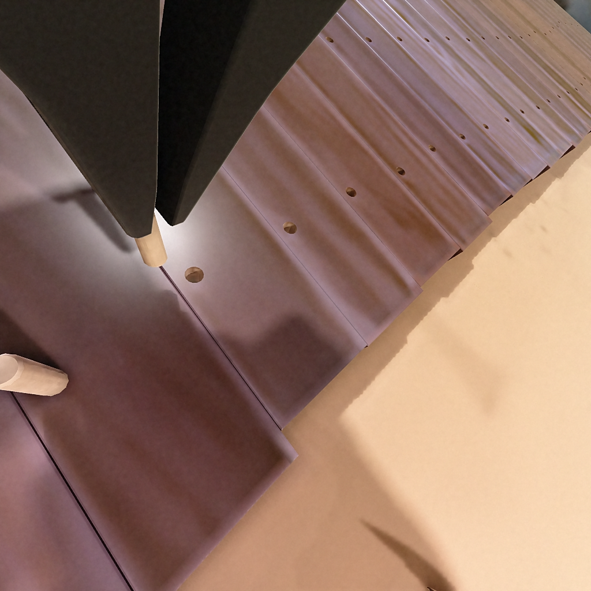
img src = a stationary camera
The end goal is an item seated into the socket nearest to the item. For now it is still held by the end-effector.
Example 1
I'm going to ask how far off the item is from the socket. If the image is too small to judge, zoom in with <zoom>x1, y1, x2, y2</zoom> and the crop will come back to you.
<zoom>100, 150, 270, 320</zoom>
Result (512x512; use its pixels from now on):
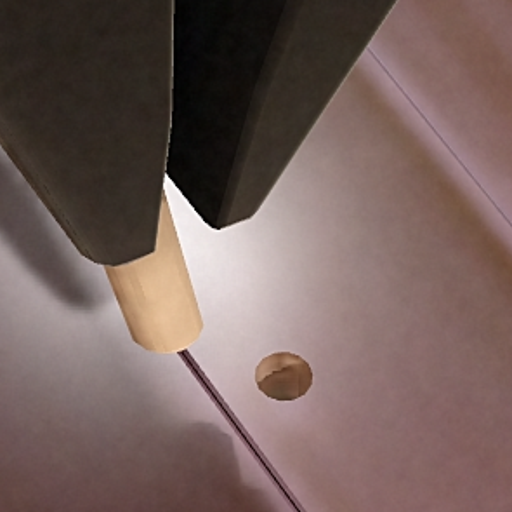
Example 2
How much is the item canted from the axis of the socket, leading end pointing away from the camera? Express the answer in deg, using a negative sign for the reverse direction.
-13.8
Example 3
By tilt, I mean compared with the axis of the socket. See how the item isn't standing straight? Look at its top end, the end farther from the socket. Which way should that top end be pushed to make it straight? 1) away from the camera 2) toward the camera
2
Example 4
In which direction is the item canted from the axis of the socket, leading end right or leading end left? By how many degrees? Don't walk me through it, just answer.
5.2° right
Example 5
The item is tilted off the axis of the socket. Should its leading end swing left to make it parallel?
Yes
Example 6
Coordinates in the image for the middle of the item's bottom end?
(169, 332)
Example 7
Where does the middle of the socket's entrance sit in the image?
(284, 376)
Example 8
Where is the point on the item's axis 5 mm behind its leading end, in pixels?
(154, 290)
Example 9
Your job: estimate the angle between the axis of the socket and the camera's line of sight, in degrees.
26.7
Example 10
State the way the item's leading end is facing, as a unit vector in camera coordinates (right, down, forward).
[-0.17, 0.58, 0.80]
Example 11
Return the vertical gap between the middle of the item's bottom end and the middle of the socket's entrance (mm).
9.6
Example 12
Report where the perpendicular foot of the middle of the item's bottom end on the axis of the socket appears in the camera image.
(284, 327)
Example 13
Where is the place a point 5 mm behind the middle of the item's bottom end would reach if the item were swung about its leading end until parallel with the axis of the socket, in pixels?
(161, 301)
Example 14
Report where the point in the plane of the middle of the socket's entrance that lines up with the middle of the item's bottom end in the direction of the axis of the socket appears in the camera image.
(181, 383)
